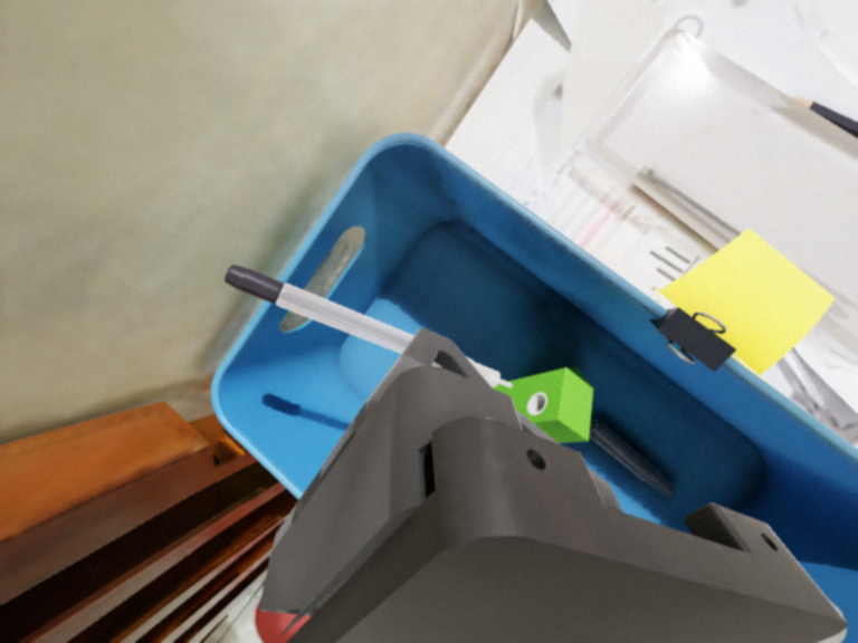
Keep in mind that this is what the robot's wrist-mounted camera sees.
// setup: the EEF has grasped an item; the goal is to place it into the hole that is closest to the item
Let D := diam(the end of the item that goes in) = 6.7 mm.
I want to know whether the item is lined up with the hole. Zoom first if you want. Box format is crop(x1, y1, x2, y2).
crop(470, 300, 600, 430)
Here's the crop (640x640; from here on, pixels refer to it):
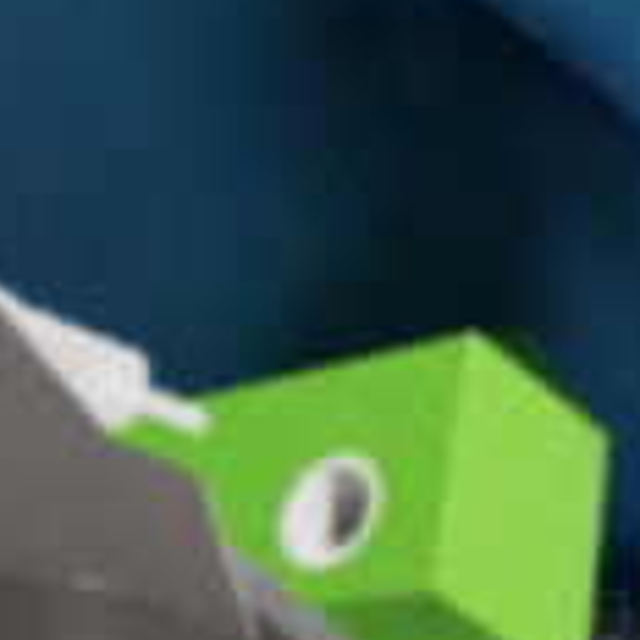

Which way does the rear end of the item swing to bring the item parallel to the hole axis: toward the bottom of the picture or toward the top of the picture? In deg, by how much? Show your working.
Leading end at (204,423)
10 mm back along its center line: (112,386)
If it were straight, that would be at (123,365)
The difference has a component of 23.4 px toward the bottom of the picture
At about 11.89 px/mm, that's 23.4 / 11.89 = 2.0 mm
Its rear end leans asin(2.0 / 10) = 12° that way, so its leading end points toward the top of the picture
So: up, 12 degrees

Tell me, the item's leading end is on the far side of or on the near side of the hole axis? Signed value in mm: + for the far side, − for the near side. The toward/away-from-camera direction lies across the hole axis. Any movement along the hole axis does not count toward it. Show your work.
Leading end at (204,423), hole at (329,510)
Gap along the axis ≈ 18.2 mm
Pushed straight in, it lands at (344,522)
Its miss has a component of 19.0 px to the near side
Scale that way ≈ 7.7 px/mm
Offset = 19.0 / 7.7 = 2.5 mm
So: -2.5
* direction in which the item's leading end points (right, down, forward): [0.86, 0.37, 0.35]
